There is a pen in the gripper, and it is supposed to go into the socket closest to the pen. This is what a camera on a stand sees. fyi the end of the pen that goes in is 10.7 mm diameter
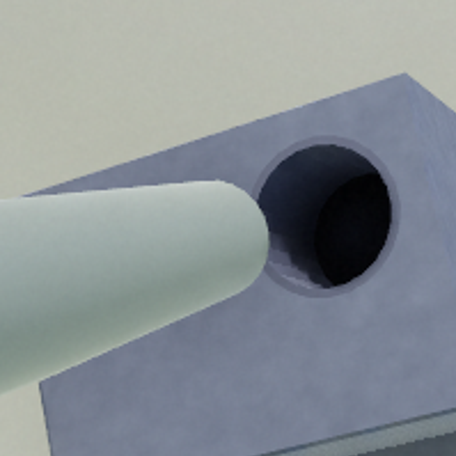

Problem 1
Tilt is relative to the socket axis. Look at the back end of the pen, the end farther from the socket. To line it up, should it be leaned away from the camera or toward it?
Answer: Away
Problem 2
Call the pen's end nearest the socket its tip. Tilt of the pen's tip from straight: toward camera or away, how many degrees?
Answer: Away, 5°
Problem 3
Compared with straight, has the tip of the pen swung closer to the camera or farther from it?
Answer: farther
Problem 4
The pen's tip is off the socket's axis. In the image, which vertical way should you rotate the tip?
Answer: Down
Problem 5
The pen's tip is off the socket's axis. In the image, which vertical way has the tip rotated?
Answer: Up
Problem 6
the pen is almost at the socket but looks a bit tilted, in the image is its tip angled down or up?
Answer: its tip is angled up.
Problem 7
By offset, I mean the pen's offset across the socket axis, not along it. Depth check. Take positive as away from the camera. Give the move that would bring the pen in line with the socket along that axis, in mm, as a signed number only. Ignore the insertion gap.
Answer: +3.0
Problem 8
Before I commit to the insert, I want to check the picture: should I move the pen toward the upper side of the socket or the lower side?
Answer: Move it toward the upper side in the picture.
